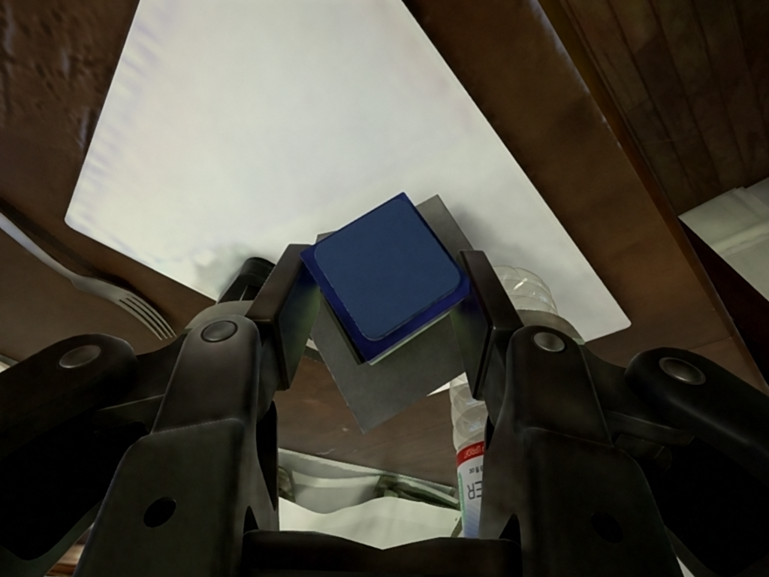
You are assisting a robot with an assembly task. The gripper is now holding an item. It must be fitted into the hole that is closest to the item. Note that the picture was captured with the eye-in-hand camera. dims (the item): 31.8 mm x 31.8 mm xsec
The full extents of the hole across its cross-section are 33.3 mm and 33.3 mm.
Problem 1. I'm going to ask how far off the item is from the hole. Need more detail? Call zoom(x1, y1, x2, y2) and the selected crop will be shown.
zoom(290, 220, 520, 450)
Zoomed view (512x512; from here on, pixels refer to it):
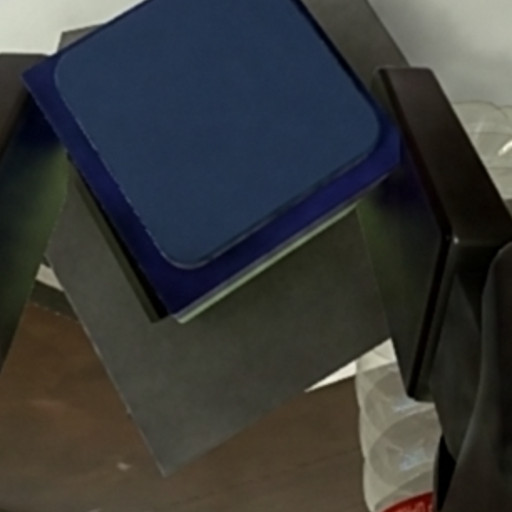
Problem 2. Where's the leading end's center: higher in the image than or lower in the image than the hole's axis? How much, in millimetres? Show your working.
Leading end at (211, 183), hole at (191, 181)
Gap along the axis ≈ 1.4 mm
Pushed straight in, it lands at (211, 185)
Its miss has a component of 3.6 px toward the bottom of the picture
Scale that way ≈ 6.09 px/mm
Offset = 3.6 / 6.09 = 0.6 mm
So: lower, 0.6 mm
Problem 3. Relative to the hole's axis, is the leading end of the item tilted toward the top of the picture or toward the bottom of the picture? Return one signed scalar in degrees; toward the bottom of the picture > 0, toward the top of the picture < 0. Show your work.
Leading end at (211, 183)
30 mm back along its center line: (214, 133)
If it were straight, that would be at (214, 148)
The difference has a component of 15.1 px toward the top of the picture
At about 8.08 px/mm, that's 15.1 / 8.08 = 1.9 mm
Its tail end leans asin(1.9 / 30) = 4° that way, so its leading end points toward the bottom of the picture
So: 4
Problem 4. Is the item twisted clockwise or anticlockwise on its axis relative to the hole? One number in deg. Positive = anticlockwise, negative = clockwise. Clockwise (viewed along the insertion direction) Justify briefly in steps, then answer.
Across its leading end, its midline runs from (127, 238) to (292, 131)
Matched to the hole, that would run from (124, 233) to (295, 136)
So it's rolled about 3° anticlockwise
So: 3
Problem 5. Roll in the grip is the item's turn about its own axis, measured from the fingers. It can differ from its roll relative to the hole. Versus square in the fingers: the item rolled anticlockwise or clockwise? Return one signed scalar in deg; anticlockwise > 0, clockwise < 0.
35
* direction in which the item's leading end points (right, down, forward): [-0.01, 0.25, 0.97]
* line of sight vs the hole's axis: 8 degrees
